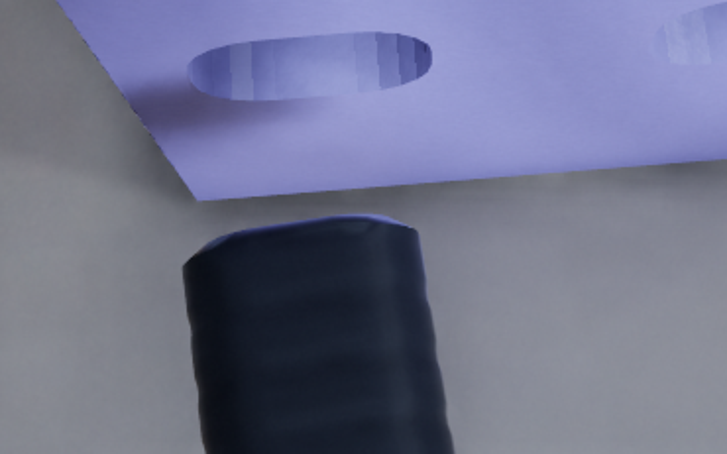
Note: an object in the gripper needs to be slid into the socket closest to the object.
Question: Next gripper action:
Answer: Swing the object's tail end 5° left and 4° away from the camera, pivoting on its leading end. Move the object 2.8 mm right and 6.0 mm toward the camera. Then slide it straight in.
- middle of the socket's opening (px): (310, 68)
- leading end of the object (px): (299, 242)
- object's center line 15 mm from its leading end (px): (316, 364)
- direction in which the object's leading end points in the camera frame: [-0.14, -0.91, 0.38]

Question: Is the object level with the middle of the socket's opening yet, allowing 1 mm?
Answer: no
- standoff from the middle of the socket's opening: 20.2 mm
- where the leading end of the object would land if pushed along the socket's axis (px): (289, 84)
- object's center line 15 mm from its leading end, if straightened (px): (306, 366)
